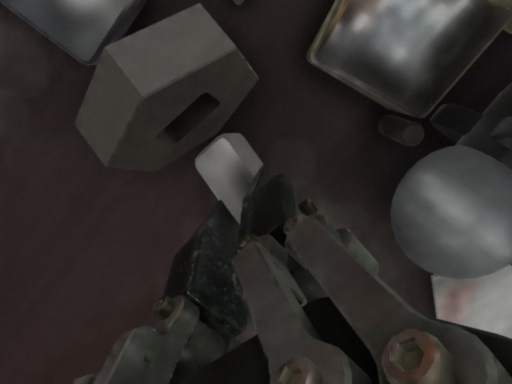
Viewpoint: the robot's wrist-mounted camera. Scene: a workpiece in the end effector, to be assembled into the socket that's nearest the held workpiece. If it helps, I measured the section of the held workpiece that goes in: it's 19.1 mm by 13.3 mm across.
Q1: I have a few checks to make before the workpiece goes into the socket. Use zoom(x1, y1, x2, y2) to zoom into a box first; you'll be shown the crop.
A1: zoom(110, 50, 280, 220)
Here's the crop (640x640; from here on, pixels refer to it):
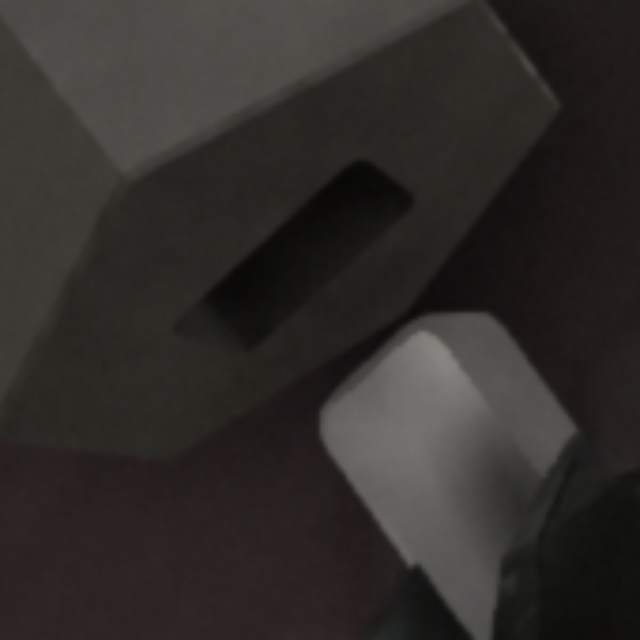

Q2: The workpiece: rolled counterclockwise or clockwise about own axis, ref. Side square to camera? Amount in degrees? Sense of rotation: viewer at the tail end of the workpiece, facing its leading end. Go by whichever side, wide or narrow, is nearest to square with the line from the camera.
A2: counterclockwise, 25°

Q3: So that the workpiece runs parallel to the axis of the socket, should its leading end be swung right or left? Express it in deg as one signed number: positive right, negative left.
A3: -3

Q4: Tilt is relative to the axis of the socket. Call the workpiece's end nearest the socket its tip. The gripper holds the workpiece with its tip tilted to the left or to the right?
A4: The tip is tilted to the right.

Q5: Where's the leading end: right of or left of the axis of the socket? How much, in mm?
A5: right, 1.7 mm

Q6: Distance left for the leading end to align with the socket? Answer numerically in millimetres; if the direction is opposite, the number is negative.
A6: 1.7

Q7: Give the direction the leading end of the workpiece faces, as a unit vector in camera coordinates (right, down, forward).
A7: [-0.58, -0.81, 0.08]

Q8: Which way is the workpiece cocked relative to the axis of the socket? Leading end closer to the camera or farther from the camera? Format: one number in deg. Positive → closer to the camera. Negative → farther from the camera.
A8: 3

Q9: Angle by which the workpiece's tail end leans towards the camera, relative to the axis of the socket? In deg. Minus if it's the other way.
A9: -3

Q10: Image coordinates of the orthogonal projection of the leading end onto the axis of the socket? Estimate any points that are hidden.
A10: (351, 329)

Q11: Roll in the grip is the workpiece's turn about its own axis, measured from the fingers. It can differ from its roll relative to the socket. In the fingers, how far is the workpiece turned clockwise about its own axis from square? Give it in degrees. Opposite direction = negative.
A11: -6

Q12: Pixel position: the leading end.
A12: (393, 354)

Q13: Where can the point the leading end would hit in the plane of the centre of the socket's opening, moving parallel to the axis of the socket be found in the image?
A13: (345, 293)

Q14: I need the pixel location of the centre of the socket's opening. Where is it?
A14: (298, 262)

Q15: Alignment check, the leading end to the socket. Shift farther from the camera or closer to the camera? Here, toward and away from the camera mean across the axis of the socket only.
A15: closer

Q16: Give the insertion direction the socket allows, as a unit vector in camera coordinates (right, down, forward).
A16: [-0.61, -0.78, 0.14]

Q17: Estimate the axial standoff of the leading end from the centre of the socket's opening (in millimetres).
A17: 8.2 mm

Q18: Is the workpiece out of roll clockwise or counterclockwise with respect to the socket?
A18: counterclockwise

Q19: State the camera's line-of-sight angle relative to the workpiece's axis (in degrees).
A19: 76°
